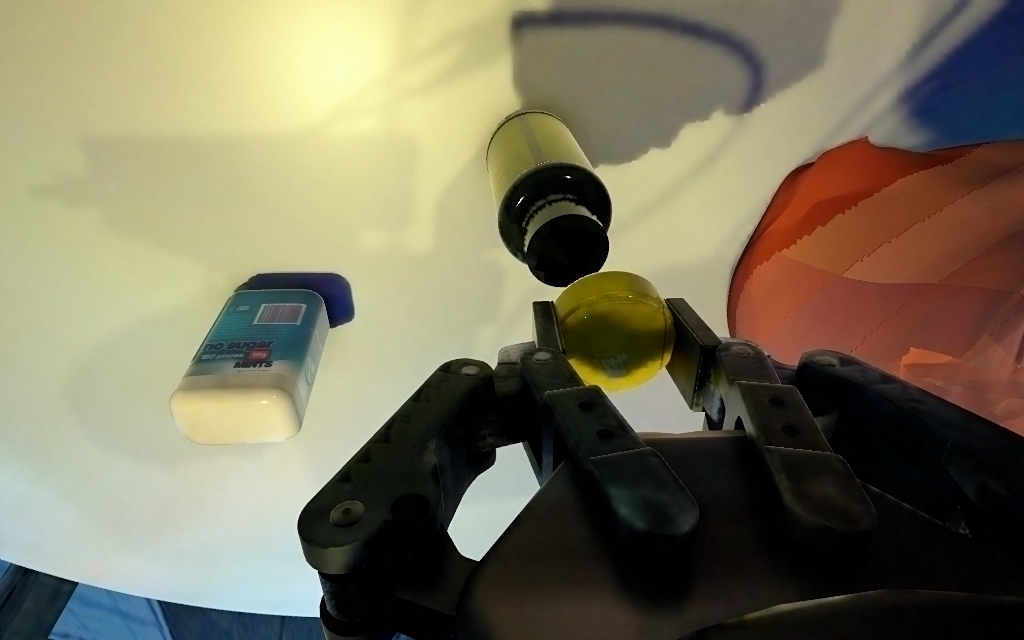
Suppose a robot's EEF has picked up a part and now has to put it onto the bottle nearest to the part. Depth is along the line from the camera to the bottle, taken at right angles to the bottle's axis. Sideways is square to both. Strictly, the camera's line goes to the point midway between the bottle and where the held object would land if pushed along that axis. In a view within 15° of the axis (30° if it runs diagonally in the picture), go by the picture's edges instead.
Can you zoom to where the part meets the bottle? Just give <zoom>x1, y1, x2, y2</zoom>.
<zoom>480, 190, 690, 400</zoom>
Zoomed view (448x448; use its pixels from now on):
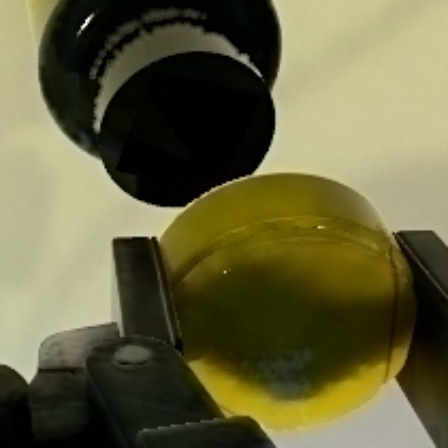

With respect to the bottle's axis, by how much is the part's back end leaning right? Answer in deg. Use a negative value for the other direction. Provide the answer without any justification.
-4.4

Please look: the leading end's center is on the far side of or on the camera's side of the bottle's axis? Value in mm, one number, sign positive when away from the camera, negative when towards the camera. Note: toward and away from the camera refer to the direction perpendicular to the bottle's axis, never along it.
9.6

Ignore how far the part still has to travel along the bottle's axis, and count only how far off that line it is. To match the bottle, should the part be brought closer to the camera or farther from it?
Closer

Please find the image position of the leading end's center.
[268, 273]

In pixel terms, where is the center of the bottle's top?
[187, 133]

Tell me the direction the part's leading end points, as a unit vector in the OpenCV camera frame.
[-0.03, -0.64, 0.77]

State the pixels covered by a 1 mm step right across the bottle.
5.6

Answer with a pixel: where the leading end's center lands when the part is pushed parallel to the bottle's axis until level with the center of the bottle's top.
[223, 165]

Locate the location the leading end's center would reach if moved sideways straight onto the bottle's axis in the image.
[228, 240]

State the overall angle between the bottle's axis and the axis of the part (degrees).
4.4
